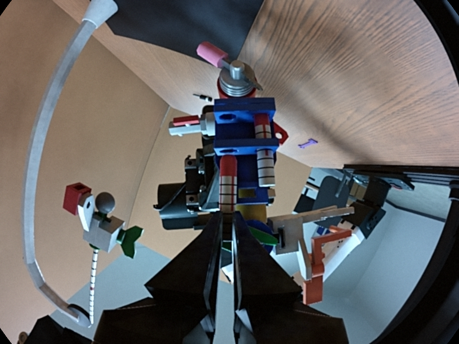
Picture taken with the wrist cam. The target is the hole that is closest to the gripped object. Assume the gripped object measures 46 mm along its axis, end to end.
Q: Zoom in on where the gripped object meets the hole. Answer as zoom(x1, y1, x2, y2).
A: zoom(170, 140, 270, 240)
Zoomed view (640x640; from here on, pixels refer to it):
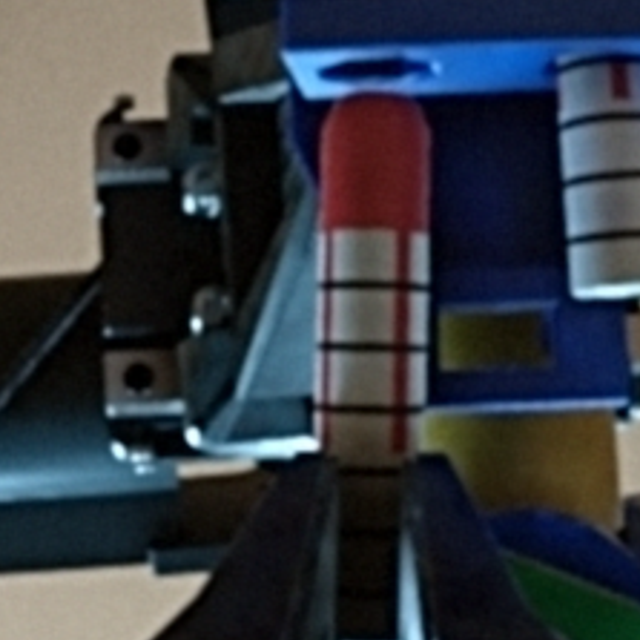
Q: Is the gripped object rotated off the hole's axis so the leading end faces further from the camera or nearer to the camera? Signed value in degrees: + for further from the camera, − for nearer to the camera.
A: 1
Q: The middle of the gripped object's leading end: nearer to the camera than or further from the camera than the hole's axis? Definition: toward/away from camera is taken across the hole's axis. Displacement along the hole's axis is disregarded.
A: Nearer
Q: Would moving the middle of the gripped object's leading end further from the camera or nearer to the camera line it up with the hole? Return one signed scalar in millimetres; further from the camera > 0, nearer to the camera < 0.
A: 3.0
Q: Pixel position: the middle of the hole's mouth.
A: [377, 71]
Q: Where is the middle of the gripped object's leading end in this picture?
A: [376, 96]
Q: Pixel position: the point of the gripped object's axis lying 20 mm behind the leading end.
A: [371, 331]
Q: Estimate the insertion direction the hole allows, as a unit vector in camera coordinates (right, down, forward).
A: [-0.04, -0.99, 0.12]
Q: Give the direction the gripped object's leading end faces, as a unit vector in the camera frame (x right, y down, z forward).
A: [0.02, -0.99, 0.13]
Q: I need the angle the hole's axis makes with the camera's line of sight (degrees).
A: 77°
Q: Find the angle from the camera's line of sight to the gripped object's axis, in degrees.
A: 77°
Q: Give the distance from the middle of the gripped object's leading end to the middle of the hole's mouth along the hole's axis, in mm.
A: 2.9 mm
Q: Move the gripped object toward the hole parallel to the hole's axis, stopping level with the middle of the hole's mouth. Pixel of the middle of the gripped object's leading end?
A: [375, 63]
